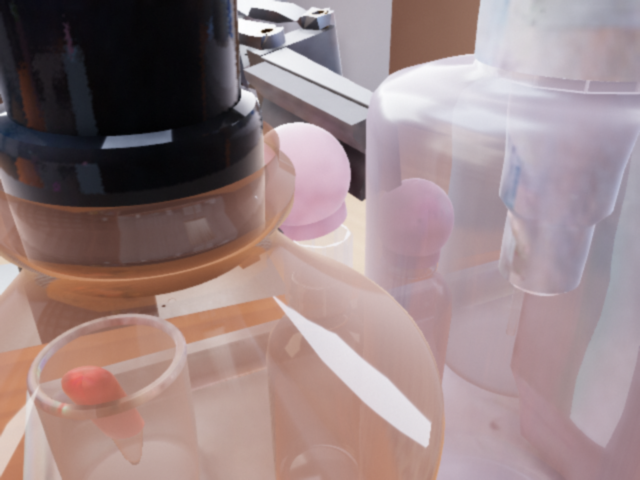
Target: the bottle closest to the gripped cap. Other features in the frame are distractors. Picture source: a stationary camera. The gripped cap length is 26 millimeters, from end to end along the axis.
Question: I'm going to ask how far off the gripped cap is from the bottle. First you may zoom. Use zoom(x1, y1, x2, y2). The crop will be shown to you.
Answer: zoom(160, 70, 380, 290)
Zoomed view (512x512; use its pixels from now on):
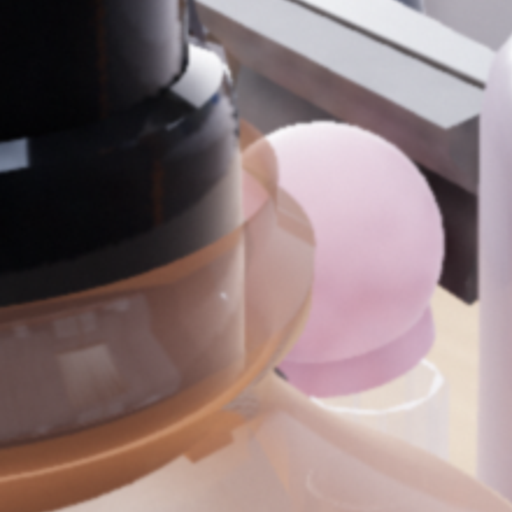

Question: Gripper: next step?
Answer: Swing the gripped cap's rear end 12 deg to the right and 6 deg away from the viewer, pivoting on its lower end. Shift the gripped cap 2 mm to the right and 1 mm away from the viewer. Then push it straight on.
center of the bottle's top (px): [367, 379]
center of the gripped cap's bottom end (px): [350, 349]
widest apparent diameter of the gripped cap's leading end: 174 px
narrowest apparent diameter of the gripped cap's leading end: 87 px
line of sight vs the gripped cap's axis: 60 deg
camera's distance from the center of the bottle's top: 14.2 cm
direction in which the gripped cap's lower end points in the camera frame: [0.22, 0.82, 0.53]
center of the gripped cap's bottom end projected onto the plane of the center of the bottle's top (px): [351, 383]
